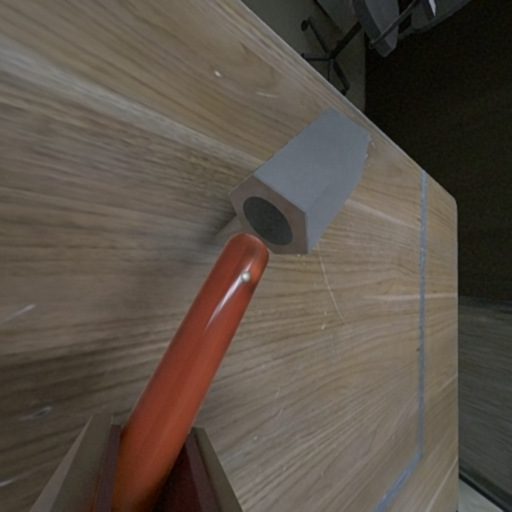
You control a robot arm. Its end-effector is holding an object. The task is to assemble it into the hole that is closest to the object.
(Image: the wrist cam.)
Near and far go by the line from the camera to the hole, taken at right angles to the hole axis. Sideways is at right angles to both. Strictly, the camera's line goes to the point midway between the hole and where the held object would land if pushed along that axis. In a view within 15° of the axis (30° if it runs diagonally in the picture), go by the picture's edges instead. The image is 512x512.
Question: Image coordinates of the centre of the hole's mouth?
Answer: (266, 223)
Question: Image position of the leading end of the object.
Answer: (254, 239)
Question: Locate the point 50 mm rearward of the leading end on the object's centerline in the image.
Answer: (163, 417)
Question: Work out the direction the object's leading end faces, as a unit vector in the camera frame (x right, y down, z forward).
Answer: [0.40, -0.83, 0.38]
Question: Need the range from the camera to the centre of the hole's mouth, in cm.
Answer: 5.8 cm
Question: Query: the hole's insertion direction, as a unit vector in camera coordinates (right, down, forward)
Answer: [0.60, -0.71, 0.37]
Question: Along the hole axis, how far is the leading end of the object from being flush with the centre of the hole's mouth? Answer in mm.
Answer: 6.2 mm
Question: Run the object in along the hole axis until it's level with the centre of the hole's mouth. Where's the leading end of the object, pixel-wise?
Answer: (265, 227)
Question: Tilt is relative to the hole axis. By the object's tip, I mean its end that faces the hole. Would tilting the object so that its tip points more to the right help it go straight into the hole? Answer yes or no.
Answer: yes
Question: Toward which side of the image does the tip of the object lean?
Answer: Left
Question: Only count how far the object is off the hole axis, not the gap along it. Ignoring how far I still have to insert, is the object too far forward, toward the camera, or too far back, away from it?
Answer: It's too far back.
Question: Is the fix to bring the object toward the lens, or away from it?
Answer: Toward the lens, 2.4 mm.
